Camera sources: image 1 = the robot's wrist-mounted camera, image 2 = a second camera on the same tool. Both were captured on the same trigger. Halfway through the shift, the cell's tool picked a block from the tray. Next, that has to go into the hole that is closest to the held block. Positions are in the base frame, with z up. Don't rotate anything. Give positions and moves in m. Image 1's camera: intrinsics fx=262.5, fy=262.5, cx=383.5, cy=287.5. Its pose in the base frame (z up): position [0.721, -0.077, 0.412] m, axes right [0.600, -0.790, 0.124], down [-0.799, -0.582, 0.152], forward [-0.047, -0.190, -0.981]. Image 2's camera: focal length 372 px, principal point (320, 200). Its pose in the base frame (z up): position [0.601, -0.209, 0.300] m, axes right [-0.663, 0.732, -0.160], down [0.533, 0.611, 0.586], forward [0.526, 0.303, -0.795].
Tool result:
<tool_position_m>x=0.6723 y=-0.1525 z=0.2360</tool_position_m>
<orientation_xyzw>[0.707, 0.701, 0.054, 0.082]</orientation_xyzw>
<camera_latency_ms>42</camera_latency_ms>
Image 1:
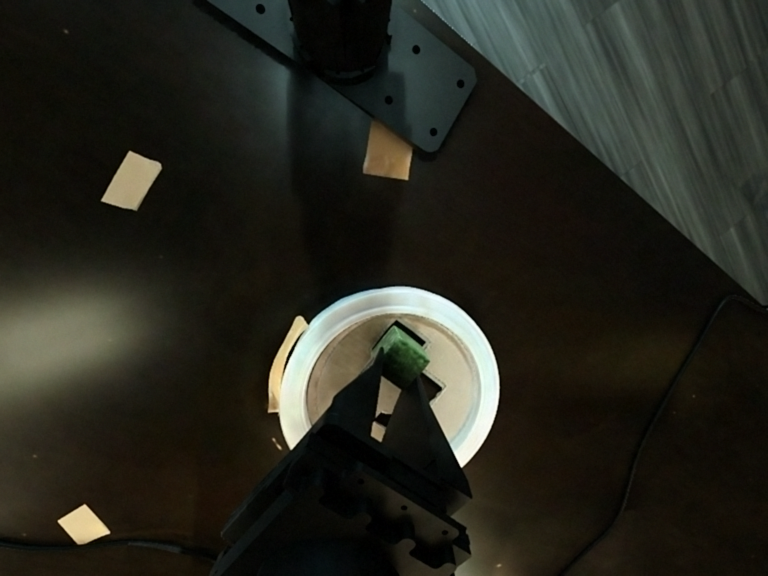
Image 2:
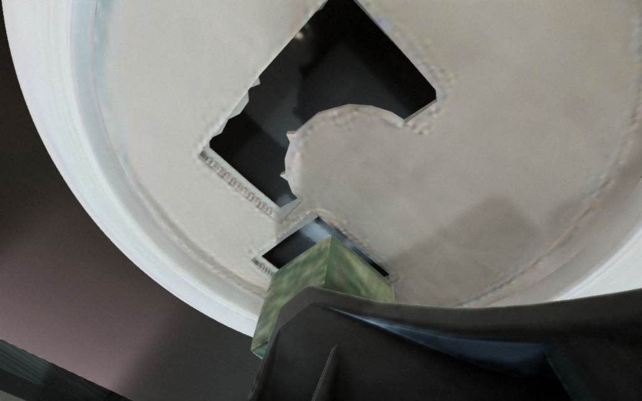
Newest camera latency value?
42 ms

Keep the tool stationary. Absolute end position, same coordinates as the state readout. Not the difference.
x=0.6723 y=-0.1525 z=0.2360

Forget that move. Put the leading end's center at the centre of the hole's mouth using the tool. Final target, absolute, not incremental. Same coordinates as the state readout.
x=0.6762 y=-0.1557 z=0.2319
